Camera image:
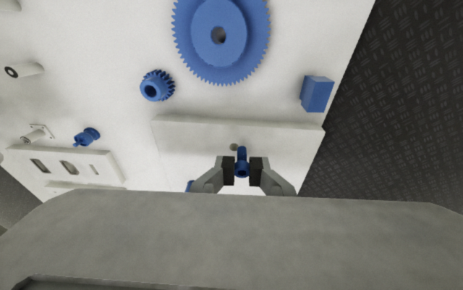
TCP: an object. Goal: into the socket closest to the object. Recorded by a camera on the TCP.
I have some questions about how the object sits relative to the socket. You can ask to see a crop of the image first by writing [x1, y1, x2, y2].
[200, 110, 300, 210]
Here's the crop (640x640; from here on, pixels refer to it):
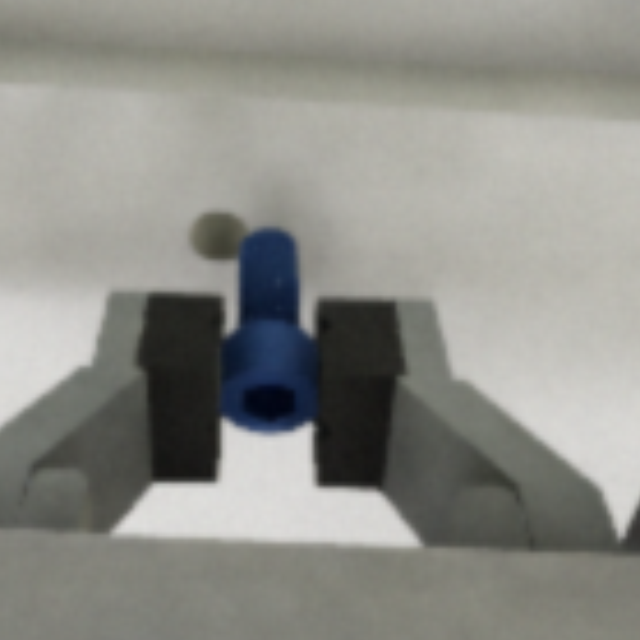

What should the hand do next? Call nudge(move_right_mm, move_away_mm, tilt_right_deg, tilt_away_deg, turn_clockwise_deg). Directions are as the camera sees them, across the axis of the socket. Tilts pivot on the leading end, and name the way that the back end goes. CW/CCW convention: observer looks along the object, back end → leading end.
nudge(-7.1, 2.3, -1, -5, 0)

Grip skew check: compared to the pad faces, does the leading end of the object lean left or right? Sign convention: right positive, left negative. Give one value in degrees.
-1
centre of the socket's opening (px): (219, 237)
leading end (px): (268, 247)
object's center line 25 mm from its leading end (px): (268, 385)
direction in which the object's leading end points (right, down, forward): [0.05, -0.65, 0.76]
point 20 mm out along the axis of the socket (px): (211, 329)
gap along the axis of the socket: 4.8 mm
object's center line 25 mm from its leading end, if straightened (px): (266, 373)
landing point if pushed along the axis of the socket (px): (268, 227)
